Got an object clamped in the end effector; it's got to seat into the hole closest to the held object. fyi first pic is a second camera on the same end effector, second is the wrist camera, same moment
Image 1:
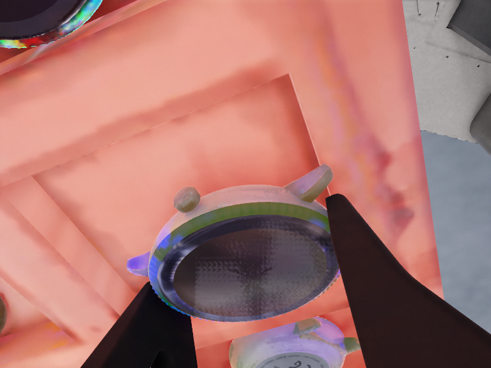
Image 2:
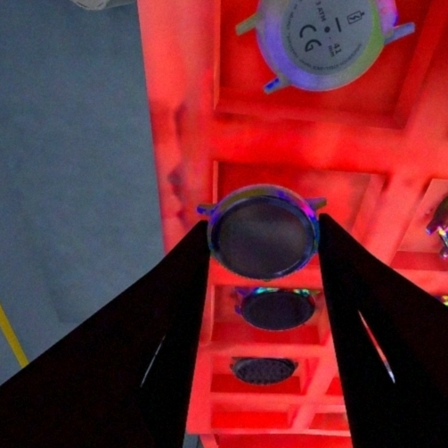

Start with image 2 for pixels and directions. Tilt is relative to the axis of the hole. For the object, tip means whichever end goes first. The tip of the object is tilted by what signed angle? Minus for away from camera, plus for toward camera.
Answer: -8°

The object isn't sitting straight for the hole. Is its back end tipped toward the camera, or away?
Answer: Toward

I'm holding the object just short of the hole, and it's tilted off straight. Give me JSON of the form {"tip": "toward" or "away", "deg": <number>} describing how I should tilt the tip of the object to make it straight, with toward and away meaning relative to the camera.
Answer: {"tip": "toward", "deg": 8}

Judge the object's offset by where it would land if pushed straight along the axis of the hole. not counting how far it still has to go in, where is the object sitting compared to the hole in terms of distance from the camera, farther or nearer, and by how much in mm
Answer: nearer, 5.1 mm

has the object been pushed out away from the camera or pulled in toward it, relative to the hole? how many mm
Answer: pulled in toward the camera, 5.1 mm

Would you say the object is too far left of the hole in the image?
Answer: Yes

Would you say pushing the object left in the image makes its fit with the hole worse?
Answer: Yes
